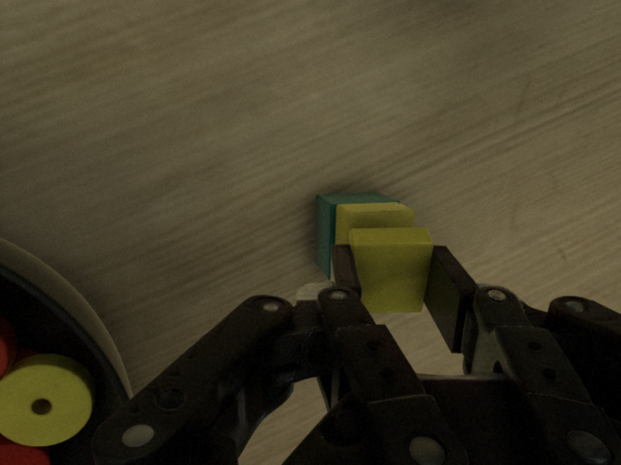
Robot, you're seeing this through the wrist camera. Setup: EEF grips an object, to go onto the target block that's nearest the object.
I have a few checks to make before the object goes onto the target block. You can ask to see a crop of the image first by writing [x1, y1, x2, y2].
[280, 180, 440, 340]
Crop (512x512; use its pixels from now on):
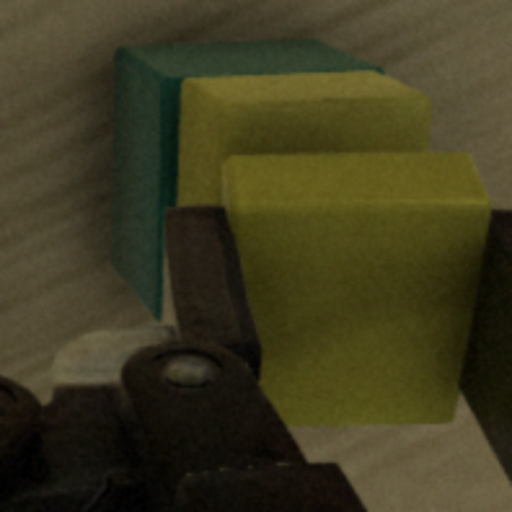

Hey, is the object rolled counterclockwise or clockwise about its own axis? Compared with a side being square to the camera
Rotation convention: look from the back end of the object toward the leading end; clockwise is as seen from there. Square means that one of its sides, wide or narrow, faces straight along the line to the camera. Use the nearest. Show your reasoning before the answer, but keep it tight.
Across its leading end, its midline runs from (216, 266) to (452, 262)
Square to the camera, that would run from (220, 293) to (452, 234)
So it's rolled about 17° clockwise
Answer: clockwise

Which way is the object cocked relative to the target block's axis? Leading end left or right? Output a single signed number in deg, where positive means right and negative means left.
+13

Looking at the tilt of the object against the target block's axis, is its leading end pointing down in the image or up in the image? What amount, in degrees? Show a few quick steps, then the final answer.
Leading end at (334, 264)
10 mm back along its center line: (349, 317)
If it were straight, that would be at (371, 292)
The difference has a component of 25.3 px down in the image
At about 8.38 px/mm, that's 25.3 / 8.38 = 3.0 mm
Its back end leans asin(3.0 / 10) = 17° that way, so its leading end points up in the image
Answer: up, 17°

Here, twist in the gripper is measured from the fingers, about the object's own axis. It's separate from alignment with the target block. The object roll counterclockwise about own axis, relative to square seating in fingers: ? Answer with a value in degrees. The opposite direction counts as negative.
+1

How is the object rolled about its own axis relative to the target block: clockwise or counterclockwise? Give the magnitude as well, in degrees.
counterclockwise, 4°

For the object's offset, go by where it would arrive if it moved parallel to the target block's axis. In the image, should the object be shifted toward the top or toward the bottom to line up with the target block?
Toward the top

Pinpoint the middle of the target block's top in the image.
(324, 227)

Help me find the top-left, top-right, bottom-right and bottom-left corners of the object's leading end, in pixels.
(222, 151), (471, 147), (435, 366), (211, 370)

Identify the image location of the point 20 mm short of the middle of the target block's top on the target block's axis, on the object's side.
(396, 280)

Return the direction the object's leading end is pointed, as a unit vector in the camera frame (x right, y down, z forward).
[-0.03, -0.55, 0.84]

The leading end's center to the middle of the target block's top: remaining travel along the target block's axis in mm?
9.0 mm

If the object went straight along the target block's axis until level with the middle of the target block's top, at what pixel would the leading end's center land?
(305, 241)

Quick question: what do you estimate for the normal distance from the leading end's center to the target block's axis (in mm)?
3.0 mm
